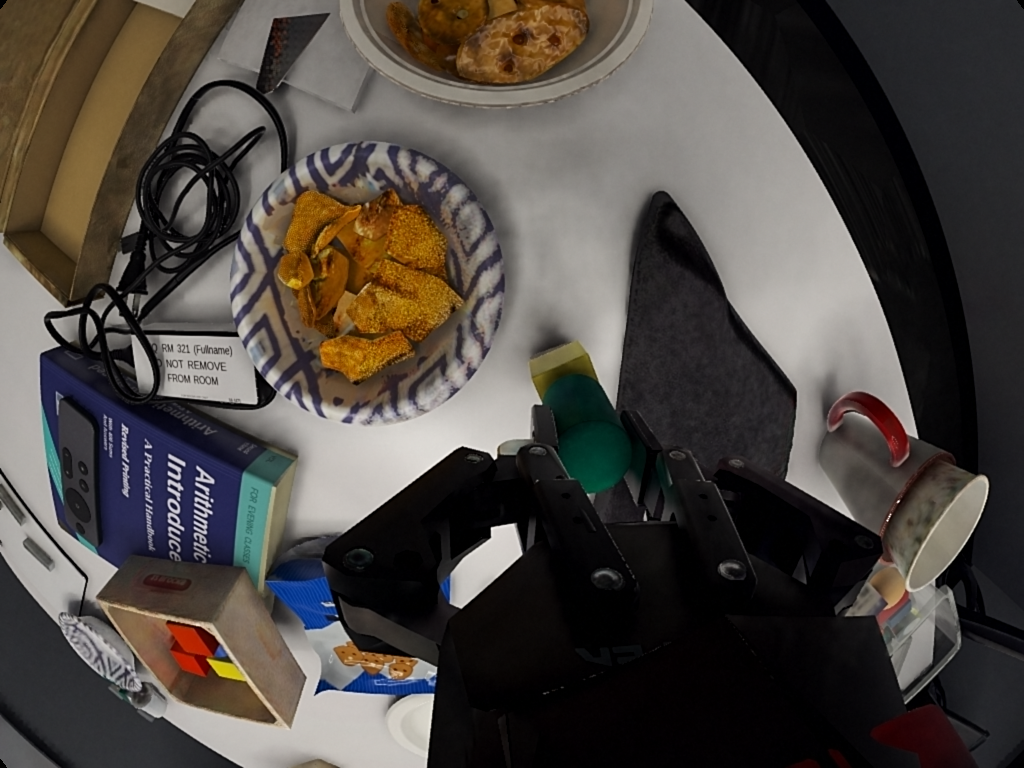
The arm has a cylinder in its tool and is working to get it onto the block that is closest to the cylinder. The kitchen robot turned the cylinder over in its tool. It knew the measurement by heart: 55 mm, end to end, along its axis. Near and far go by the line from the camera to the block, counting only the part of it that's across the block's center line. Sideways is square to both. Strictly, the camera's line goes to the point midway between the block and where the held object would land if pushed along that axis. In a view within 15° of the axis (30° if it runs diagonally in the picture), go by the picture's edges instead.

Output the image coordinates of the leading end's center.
(574, 404)
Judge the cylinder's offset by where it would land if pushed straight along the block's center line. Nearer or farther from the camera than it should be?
farther
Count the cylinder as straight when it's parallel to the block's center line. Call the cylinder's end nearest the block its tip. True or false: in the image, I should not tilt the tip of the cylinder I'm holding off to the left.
False
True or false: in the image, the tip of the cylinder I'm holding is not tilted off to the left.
True
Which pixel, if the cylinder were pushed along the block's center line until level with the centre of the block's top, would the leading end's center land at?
(571, 398)
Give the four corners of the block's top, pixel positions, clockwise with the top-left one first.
(530, 376), (588, 353), (608, 406), (552, 429)
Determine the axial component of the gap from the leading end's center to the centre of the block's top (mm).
7.0
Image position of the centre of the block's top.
(570, 392)
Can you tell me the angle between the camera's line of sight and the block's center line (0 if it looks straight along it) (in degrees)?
22
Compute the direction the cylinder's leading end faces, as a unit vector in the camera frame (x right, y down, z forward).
[0.01, -0.33, 0.94]
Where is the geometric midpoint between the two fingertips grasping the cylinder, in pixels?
(582, 429)
